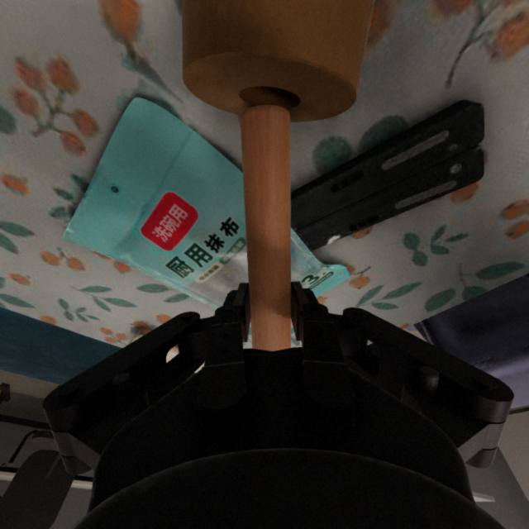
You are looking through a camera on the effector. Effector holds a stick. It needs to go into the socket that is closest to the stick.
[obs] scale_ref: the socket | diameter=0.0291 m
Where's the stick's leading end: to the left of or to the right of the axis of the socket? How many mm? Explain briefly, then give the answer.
Leading end at [264, 111], socket at [269, 99]
Gap along the axis ≈ 2.9 mm
Pushed straight in, it lands at [265, 105]
Its miss has a component of 3.8 px to the left
Scale that way ≈ 2.03 px/mm
Offset = 3.8 / 2.03 = 1.9 mm
So: left, 1.9 mm
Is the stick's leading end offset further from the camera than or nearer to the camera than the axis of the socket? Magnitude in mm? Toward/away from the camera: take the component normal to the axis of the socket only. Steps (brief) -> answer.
Leading end at [264, 111], socket at [269, 99]
Gap along the axis ≈ 2.9 mm
Pushed straight in, it lands at [265, 105]
Its miss has a component of 6.8 px further from the camera
Scale that way ≈ 0.69 px/mm
Offset = 6.8 / 0.69 = 9.9 mm
So: further, 9.9 mm
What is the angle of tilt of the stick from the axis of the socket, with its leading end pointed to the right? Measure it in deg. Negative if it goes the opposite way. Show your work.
Leading end at [264, 111]
50 mm back along its center line: [267, 210]
If it were straight, that would be at [256, 210]
The difference has a component of 11.3 px to the right
At about 1.72 px/mm, that's 11.3 / 1.72 = 6.6 mm
Its tail end leans asin(6.6 / 50) = 8° that way, so its leading end points to the left
So: -8
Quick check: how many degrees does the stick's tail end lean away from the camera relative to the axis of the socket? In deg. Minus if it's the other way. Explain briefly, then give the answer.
If it were straight, the stick would be seen about 75° from end-on
It's seen about 75° from end-on
Its tail end leans 75 - 75 = 0°
So: 0
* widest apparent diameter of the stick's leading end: 49 px
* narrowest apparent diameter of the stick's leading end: 15 px
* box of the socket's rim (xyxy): [239, 86, 300, 109]
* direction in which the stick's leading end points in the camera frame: [-0.03, -0.95, -0.30]
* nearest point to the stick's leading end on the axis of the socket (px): [269, 106]
